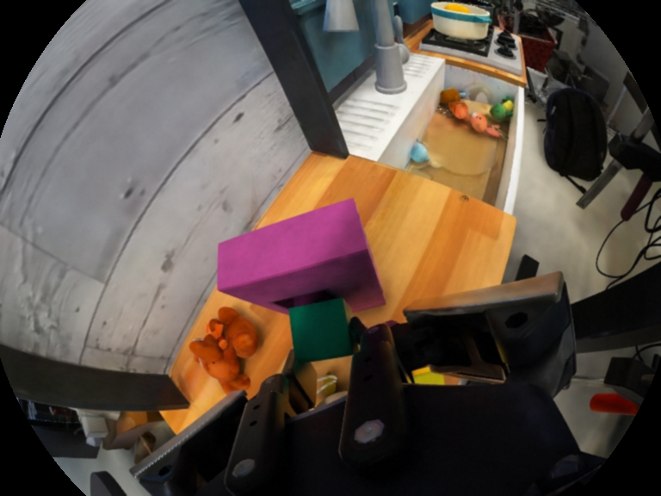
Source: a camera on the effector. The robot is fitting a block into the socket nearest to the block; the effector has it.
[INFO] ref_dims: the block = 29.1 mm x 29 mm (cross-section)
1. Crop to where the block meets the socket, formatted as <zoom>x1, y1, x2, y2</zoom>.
<zoom>220, 230, 370, 380</zoom>
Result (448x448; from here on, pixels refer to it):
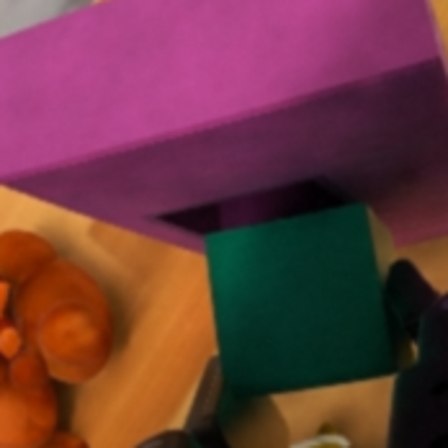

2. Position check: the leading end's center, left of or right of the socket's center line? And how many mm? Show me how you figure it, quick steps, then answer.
Leading end at (304, 233), socket at (262, 215)
Gap along the axis ≈ 4.8 mm
Pushed straight in, it lands at (299, 208)
Its miss has a component of 38.3 px right
Scale that way ≈ 5.27 px/mm
Offset = 38.3 / 5.27 = 7.3 mm
Answer: 7.3 mm right

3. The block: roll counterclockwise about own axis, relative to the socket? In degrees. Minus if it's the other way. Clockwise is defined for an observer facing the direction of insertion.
-3
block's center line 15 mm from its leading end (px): (316, 311)
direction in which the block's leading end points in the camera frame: [-0.16, -0.88, 0.44]
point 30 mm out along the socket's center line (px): (287, 371)
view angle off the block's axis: 77°
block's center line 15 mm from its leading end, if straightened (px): (317, 311)
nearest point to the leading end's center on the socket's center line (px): (265, 239)
